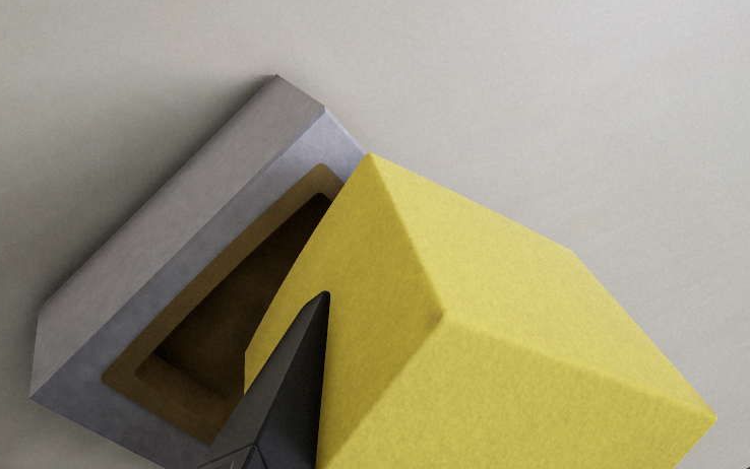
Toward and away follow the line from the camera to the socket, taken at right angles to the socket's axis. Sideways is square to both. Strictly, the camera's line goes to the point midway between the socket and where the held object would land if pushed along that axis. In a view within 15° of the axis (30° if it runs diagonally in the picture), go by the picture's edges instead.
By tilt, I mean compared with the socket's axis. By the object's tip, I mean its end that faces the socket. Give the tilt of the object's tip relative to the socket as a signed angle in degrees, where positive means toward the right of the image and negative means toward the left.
+14°

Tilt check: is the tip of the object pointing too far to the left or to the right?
right

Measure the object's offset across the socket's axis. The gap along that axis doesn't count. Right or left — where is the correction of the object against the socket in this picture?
Left

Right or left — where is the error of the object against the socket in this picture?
Right

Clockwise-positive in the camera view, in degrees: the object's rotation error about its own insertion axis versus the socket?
-21°

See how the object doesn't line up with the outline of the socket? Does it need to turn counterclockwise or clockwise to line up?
clockwise

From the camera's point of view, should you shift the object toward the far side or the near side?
The far side

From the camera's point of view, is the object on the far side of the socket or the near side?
The near side
